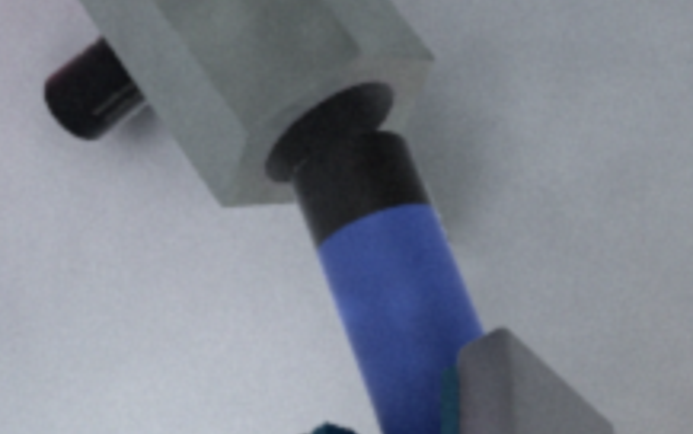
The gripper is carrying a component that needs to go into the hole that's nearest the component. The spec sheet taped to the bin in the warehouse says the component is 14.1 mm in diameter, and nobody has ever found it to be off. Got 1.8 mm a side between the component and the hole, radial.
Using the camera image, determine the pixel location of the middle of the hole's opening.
(330, 133)
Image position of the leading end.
(344, 150)
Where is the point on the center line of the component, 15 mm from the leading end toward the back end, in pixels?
(390, 268)
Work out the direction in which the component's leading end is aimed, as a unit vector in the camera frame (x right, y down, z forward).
[-0.38, -0.86, 0.33]
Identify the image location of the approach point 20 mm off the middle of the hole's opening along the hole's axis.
(428, 266)
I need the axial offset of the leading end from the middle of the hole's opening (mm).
3.8
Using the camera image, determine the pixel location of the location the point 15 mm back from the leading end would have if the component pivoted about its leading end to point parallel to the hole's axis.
(419, 251)
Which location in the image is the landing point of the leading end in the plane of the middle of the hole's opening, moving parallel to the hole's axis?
(325, 125)
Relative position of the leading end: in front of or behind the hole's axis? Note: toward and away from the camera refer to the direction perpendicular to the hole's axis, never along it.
In front
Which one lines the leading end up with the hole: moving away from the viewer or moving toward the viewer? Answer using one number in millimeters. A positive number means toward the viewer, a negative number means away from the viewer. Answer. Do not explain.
-2.8
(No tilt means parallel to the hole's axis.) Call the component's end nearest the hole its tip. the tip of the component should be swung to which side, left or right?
left
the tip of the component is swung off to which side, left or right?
right
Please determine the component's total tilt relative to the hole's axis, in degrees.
14
